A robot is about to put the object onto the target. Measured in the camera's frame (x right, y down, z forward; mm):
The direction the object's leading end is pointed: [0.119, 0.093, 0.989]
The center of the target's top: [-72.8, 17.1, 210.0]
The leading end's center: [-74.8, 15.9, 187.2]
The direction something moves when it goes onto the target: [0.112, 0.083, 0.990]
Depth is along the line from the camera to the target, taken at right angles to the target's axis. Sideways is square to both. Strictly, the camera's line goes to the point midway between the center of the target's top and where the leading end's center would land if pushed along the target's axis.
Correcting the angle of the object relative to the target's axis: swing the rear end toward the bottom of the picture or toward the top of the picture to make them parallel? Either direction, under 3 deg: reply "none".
none

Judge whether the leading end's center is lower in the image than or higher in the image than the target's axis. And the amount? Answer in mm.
lower, 1 mm

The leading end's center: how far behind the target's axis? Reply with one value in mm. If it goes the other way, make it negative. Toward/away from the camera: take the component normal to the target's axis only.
-1

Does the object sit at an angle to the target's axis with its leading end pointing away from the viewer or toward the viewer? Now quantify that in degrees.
0 deg
